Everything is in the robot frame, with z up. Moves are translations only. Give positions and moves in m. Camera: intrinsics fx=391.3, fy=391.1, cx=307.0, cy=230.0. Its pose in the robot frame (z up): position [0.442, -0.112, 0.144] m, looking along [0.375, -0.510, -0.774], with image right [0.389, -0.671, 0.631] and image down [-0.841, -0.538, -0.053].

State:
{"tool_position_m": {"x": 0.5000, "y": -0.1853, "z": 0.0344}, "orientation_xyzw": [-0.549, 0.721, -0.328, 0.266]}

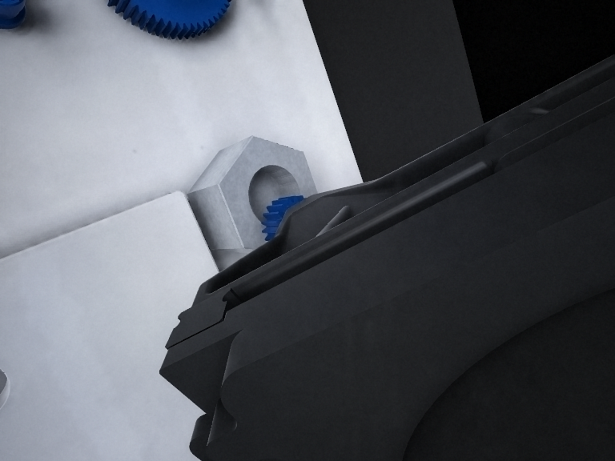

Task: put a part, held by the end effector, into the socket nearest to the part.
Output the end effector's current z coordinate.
0.0344
